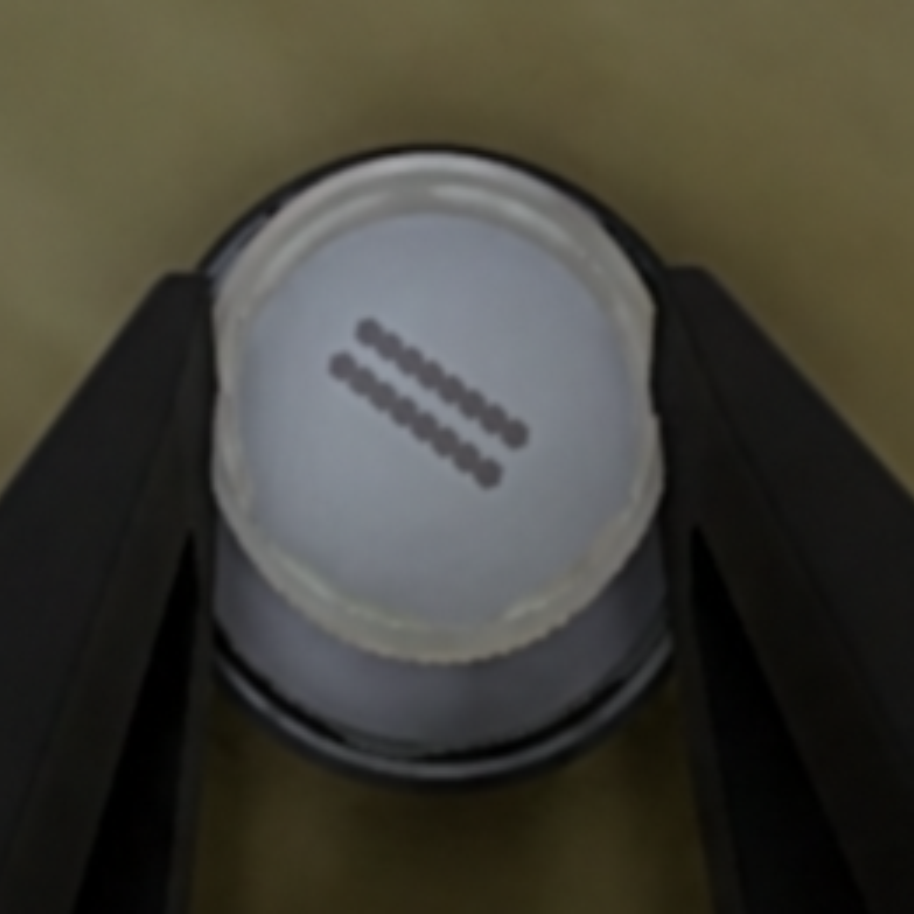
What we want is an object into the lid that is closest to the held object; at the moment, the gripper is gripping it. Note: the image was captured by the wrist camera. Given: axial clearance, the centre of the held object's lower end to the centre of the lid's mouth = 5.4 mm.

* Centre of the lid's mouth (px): (433, 449)
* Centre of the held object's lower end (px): (433, 418)
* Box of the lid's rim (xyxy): [147, 157, 720, 777]
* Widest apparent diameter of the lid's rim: 619 px
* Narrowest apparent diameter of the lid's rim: 572 px
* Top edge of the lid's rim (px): (427, 156)
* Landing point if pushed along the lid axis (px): (431, 417)
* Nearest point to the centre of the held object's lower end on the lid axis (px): (435, 451)

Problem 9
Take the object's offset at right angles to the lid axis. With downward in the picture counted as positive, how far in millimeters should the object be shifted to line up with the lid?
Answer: +2.1 mm

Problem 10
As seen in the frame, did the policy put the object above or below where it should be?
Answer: Above

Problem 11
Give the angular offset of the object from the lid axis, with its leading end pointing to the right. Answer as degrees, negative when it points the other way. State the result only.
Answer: 1

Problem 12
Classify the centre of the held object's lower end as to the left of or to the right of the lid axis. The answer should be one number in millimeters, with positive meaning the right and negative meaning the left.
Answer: -0.1

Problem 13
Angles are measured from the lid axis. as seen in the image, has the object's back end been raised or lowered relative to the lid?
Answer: it's been raised.

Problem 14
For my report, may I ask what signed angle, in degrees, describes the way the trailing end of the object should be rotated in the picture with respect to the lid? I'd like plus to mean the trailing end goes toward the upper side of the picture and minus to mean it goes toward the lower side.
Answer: -11°
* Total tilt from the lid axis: 11°
